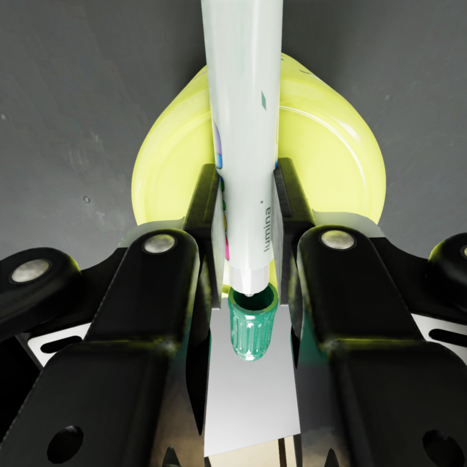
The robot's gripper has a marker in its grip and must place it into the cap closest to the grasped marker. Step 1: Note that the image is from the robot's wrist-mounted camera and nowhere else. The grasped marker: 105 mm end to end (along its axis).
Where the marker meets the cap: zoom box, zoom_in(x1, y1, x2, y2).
zoom_in(130, 160, 320, 350)
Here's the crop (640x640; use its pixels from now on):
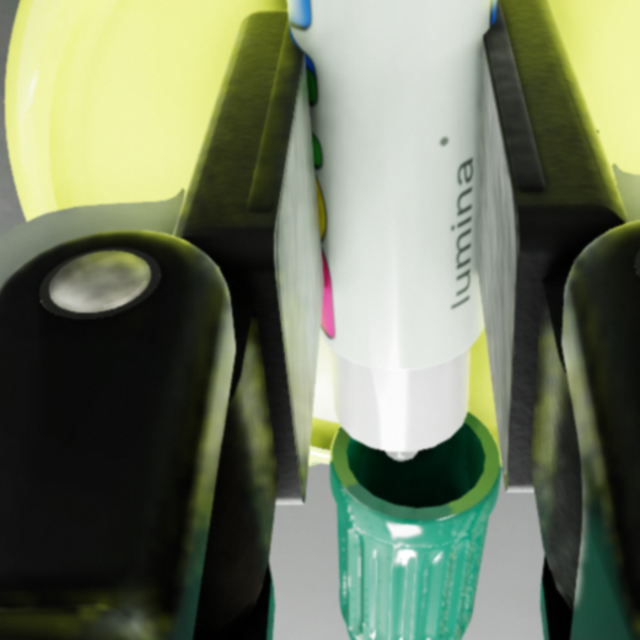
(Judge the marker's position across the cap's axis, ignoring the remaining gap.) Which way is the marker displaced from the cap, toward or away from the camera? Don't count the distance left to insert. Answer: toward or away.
toward
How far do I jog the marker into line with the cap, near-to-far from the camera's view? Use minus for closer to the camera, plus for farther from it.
+1.7 mm
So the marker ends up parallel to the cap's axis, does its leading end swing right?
no
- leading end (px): (402, 455)
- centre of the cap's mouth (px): (415, 453)
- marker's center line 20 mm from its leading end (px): (397, 306)
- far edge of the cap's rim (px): (418, 405)
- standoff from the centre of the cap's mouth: 1.5 mm
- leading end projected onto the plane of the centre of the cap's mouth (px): (401, 464)
